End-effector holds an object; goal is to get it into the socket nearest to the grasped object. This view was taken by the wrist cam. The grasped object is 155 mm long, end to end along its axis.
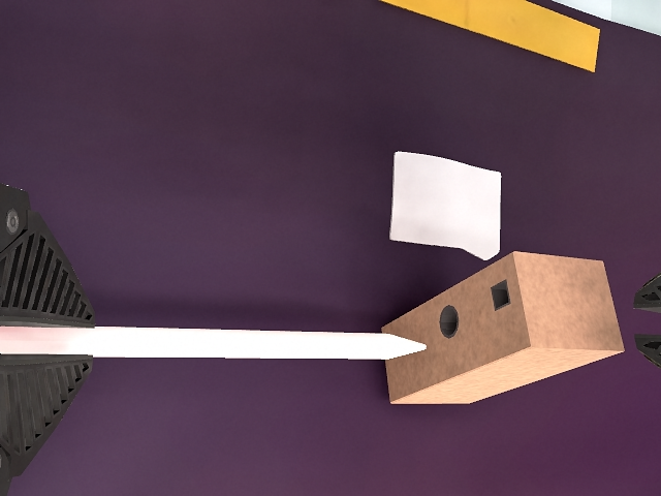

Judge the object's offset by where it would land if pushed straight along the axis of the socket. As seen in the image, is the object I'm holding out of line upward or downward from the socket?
downward
